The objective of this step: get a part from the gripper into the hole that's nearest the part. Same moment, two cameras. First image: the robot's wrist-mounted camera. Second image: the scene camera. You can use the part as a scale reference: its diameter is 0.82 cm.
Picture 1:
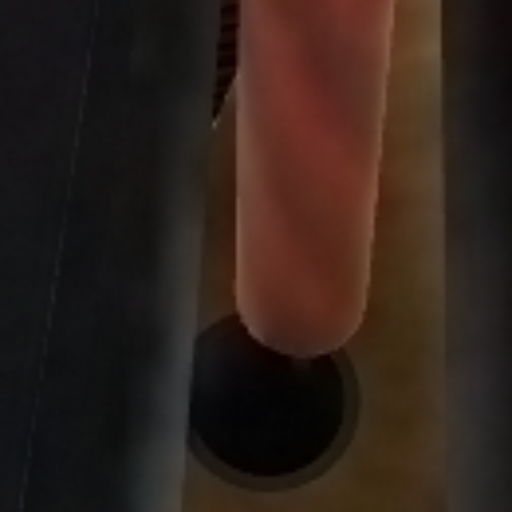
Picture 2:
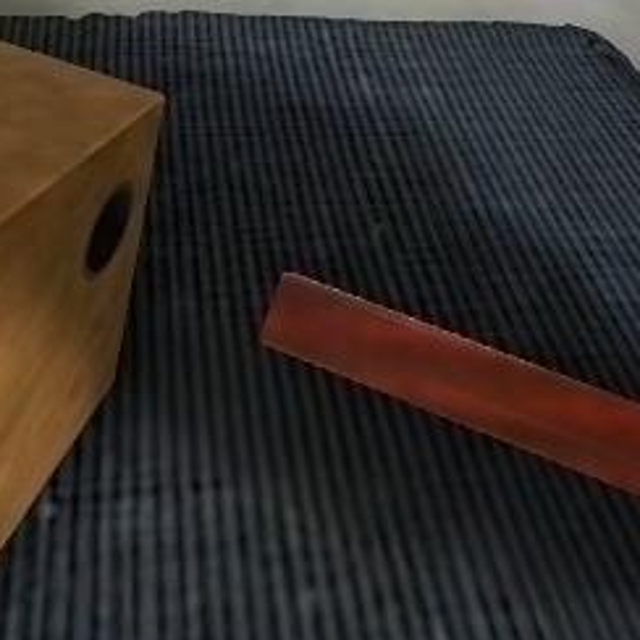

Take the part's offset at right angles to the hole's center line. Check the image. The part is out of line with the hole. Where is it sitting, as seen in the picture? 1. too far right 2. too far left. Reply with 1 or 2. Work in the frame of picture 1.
1

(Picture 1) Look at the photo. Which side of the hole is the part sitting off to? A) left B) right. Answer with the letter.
B

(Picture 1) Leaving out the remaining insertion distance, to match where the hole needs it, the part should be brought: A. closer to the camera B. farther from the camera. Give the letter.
B

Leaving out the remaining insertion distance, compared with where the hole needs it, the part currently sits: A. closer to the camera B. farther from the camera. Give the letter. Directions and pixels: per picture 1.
A

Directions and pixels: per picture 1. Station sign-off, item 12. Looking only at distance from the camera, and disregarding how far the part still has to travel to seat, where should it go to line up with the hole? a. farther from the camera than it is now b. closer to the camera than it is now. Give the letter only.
a
